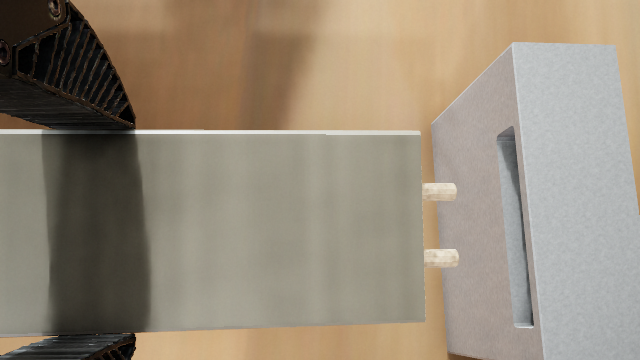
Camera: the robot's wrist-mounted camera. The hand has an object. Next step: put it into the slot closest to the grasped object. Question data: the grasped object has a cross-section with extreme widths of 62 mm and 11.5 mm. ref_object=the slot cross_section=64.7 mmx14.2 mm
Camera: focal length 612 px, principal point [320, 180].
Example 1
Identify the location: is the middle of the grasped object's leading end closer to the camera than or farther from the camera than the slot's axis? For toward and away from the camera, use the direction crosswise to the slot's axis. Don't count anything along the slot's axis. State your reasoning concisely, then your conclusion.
Leading end at [455, 224], slot at [513, 225]
Gap along the axis ≈ 17.0 mm
Pushed straight in, it lands at [504, 224]
Its miss has a component of 9.3 px farther from the camera
Scale that way ≈ 1.32 px/mm
Offset = 9.3 / 1.32 = 7.0 mm
So: farther
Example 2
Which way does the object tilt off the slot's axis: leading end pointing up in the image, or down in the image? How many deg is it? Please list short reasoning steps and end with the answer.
Leading end at [455, 224]
50 mm back along its center line: [306, 227]
If it were straight, that would be at [306, 226]
The difference has a component of 0.5 px down in the image
At about 3.1 px/mm, that's 0.5 / 3.1 = 0.2 mm
Its tail end leans asin(0.2 / 50) = 0° that way
So: 0°
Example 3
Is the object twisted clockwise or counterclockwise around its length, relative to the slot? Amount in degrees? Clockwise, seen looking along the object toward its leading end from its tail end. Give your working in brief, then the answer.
Across its leading end, its midline runs from [454, 183] to [457, 266]
Matched to the slot, that would run from [452, 184] to [459, 266]
So it's rolled about 8° clockwise
So: 8° clockwise
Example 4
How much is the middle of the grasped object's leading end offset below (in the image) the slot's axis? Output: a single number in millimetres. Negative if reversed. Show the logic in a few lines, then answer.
Leading end at [455, 224], slot at [513, 225]
Gap along the axis ≈ 17.0 mm
Pushed straight in, it lands at [504, 224]
Its miss has a component of 1.6 px up in the image
Scale that way ≈ 3.03 px/mm
Offset = 1.6 / 3.03 = 0.5 mm
So: -0.5
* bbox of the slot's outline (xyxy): [495, 124, 534, 328]
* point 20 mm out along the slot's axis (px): [454, 226]
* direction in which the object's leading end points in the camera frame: [0.99, -0.01, 0.12]
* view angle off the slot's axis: 65°
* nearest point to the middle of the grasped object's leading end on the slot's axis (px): [463, 226]
